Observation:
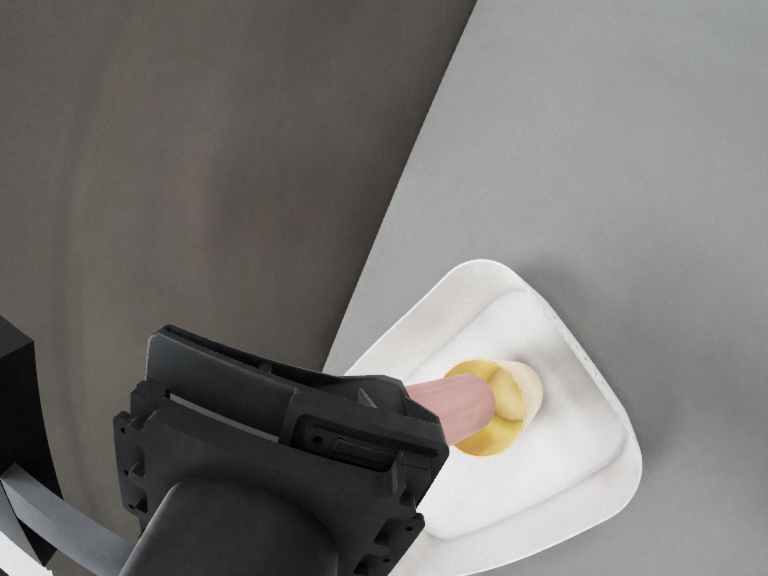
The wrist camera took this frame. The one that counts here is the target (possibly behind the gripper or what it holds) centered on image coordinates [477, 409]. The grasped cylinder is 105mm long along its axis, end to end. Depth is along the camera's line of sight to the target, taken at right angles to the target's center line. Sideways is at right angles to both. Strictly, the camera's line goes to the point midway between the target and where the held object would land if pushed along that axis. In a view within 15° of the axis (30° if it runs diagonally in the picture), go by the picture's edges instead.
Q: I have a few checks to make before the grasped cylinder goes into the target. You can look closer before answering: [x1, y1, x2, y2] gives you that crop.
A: [390, 330, 590, 530]
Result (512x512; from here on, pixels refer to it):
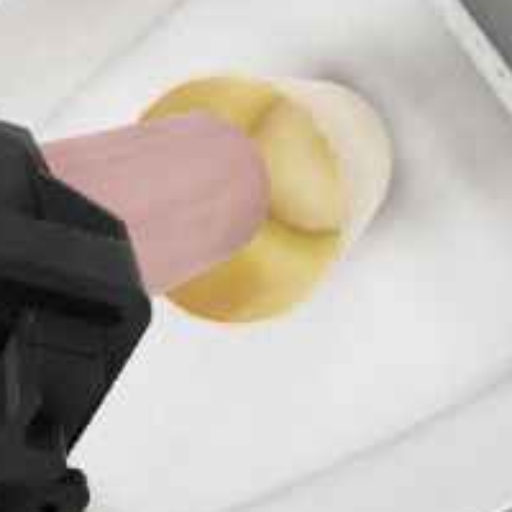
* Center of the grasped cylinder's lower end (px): (200, 186)
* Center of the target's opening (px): (222, 203)
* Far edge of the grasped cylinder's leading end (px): (140, 210)
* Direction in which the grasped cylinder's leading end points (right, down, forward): [0.66, 0.09, 0.75]
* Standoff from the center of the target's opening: 3.9 mm
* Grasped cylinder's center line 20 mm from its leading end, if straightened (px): (165, 199)
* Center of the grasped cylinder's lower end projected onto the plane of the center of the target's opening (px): (206, 184)
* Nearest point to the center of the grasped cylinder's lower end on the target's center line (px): (216, 205)

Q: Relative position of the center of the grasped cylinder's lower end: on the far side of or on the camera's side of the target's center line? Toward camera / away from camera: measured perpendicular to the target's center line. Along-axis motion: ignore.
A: Far side

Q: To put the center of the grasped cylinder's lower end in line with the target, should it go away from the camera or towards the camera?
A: Towards

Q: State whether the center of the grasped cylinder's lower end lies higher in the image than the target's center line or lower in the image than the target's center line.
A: Higher

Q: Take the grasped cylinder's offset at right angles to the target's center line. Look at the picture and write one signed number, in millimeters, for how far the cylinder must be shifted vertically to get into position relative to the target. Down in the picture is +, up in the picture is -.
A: +6.9 mm

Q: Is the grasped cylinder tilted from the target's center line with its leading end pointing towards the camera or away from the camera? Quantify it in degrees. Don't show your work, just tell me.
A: 0.5° away
